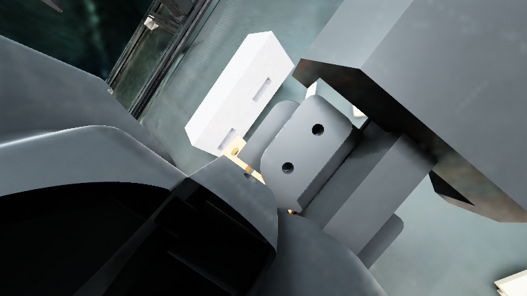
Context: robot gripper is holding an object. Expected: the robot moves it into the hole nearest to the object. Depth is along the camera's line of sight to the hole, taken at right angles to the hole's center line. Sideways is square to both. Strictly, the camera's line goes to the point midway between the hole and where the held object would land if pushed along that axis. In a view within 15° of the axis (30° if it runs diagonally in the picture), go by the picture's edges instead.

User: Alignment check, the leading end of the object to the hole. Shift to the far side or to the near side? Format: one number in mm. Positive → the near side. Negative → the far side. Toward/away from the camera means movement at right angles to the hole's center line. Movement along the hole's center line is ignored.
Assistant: +0.3
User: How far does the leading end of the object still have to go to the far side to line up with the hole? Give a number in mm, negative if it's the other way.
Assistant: -0.3
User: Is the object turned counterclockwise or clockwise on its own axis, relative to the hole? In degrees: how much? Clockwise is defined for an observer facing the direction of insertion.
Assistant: clockwise, 10°
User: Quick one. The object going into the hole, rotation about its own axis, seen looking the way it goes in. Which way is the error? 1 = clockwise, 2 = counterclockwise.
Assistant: 1
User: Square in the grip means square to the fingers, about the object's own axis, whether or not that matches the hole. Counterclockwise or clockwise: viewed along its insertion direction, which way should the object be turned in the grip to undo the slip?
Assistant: It should be turned counterclockwise in the grip.
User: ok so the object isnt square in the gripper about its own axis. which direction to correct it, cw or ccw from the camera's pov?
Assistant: ccw
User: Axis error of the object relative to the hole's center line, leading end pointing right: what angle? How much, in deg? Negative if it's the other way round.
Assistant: +1
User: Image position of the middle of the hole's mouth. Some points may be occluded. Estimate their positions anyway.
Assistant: (226, 139)
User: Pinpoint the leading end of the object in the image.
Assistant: (231, 145)
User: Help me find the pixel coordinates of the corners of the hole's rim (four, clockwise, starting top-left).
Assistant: (231, 127), (236, 130), (221, 151), (216, 148)
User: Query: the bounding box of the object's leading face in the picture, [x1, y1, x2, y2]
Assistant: [220, 134, 241, 155]
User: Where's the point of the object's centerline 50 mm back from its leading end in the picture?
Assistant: (249, 168)
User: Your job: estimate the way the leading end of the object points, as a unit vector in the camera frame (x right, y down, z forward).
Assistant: [-0.50, -0.46, 0.73]
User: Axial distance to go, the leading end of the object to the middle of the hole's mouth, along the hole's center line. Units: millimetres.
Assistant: 15.0 mm
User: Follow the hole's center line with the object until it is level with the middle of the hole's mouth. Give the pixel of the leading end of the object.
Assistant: (226, 139)
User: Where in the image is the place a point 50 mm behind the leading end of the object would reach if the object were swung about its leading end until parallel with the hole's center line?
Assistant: (249, 167)
